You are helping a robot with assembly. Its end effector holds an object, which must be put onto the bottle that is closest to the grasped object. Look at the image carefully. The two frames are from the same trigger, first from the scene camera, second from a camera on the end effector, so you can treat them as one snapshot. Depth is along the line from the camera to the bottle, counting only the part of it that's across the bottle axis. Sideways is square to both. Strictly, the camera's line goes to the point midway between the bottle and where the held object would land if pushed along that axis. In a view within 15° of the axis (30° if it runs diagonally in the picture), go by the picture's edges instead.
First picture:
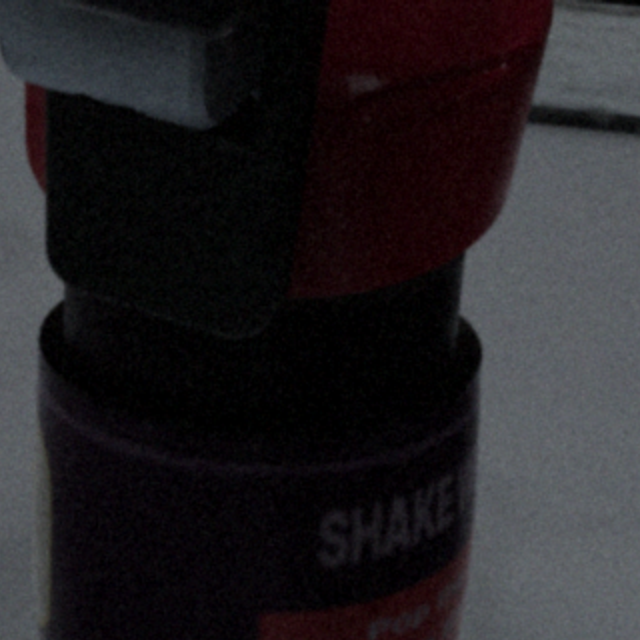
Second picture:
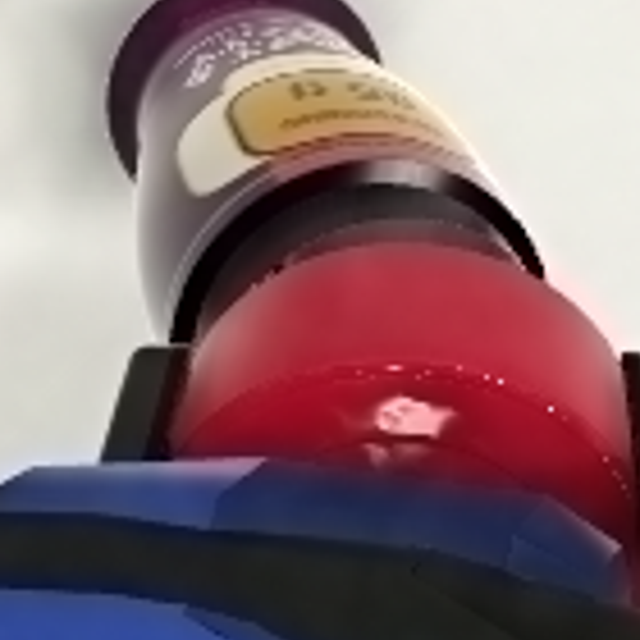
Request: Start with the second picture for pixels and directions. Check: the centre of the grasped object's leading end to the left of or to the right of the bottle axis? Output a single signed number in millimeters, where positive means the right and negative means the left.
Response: 0

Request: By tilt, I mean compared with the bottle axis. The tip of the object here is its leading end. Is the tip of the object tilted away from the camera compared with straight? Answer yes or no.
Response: no

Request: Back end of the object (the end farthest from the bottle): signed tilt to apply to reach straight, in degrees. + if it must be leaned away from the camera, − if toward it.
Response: -2°

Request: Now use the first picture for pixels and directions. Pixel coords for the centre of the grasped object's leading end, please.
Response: (267, 142)

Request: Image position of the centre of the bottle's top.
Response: (262, 235)

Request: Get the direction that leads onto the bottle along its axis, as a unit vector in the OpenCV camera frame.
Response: [0.00, 0.89, 0.45]

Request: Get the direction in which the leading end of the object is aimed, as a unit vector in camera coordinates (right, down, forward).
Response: [-0.03, 0.70, 0.71]

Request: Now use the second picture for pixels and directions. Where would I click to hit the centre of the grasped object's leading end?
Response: (409, 429)

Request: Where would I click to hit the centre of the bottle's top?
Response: (388, 386)

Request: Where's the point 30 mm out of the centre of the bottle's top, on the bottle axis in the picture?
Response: (458, 529)

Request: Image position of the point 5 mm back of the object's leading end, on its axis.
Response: (407, 459)

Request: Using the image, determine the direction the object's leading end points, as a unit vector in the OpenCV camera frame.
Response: [-0.01, -0.51, 0.86]

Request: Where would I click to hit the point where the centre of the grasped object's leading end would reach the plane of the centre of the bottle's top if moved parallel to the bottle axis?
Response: (388, 386)

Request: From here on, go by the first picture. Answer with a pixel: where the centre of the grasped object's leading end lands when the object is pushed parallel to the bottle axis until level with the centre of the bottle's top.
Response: (263, 235)

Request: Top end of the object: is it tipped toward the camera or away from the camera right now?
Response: toward
